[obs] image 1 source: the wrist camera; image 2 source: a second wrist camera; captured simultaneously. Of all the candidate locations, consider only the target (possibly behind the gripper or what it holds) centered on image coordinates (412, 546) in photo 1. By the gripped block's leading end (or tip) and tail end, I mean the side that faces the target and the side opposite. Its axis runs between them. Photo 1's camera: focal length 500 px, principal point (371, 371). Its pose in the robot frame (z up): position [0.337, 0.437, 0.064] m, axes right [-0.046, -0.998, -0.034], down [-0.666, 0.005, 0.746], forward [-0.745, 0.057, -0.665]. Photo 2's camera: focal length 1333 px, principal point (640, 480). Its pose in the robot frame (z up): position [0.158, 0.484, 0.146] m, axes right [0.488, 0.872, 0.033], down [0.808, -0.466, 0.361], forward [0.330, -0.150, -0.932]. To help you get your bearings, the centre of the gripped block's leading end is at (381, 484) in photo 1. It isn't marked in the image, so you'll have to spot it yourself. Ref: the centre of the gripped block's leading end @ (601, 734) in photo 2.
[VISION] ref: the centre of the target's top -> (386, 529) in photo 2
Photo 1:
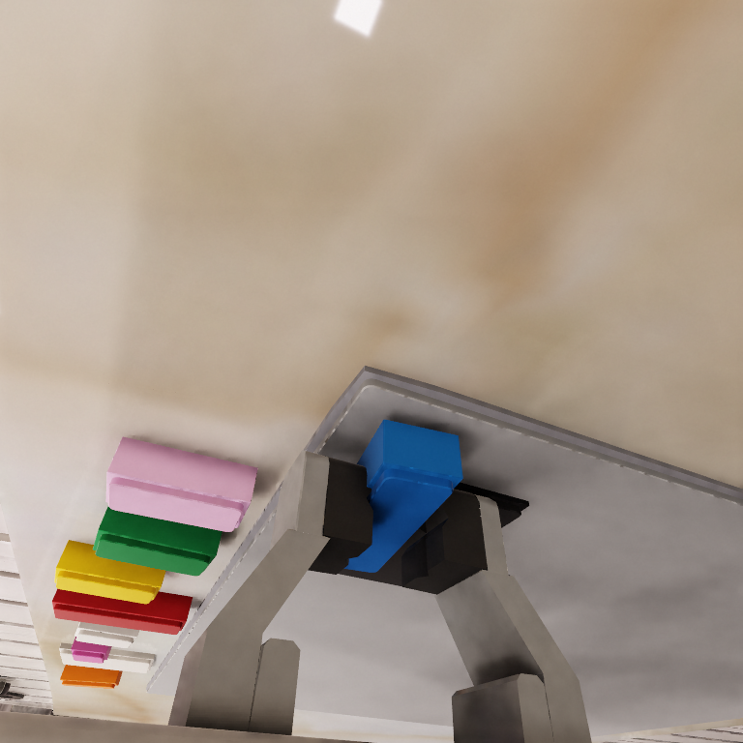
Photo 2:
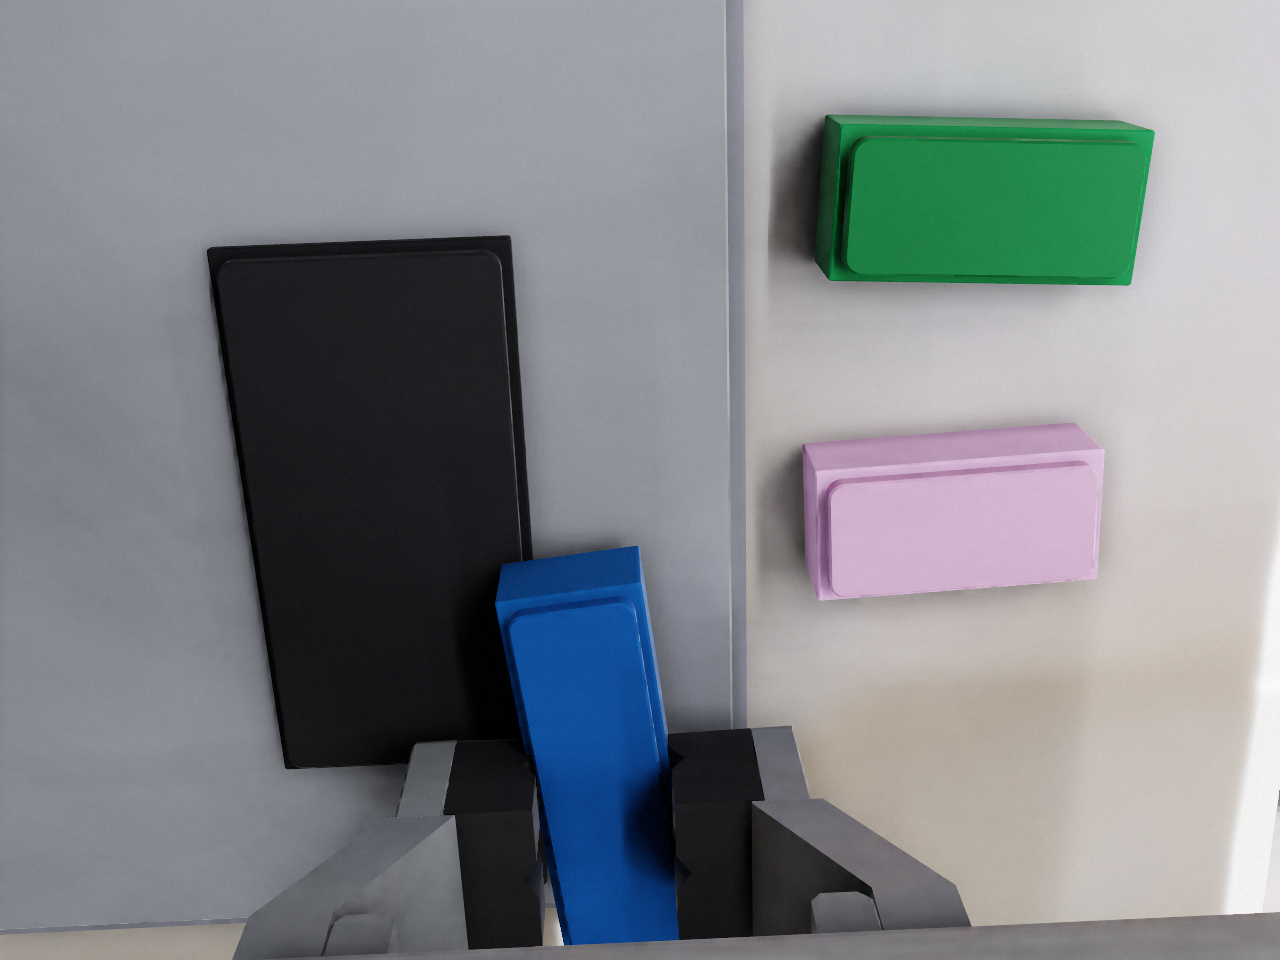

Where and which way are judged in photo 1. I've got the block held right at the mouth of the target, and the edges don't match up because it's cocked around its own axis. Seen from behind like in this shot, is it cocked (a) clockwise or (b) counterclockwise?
b
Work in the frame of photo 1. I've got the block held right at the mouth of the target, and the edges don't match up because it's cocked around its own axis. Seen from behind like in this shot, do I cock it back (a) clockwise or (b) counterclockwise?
a
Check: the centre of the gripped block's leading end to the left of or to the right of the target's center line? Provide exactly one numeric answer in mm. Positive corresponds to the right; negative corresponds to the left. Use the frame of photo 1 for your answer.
-7.9
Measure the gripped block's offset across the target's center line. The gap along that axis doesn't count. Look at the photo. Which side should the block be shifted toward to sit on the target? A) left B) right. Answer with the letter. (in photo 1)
B
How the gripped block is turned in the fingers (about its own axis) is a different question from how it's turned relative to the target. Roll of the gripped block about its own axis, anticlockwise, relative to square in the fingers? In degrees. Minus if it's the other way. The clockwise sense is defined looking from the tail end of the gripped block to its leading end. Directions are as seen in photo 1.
+6
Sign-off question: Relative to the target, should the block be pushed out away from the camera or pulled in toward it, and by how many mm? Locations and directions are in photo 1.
Out away from the camera, 35.2 mm
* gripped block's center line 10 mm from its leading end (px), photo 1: (380, 526)
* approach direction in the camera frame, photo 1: [0.03, -0.75, 0.66]
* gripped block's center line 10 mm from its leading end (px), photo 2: (601, 782)
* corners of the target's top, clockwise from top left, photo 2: (210, 261), (501, 250), (537, 760), (287, 771)
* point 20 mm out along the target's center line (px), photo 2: (357, 610)
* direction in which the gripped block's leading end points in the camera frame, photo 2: [-0.02, -0.37, 0.93]
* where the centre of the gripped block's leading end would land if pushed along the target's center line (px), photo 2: (601, 733)
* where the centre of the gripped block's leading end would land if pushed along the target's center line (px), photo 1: (381, 483)
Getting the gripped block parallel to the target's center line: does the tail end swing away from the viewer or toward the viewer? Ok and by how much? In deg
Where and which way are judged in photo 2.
0°
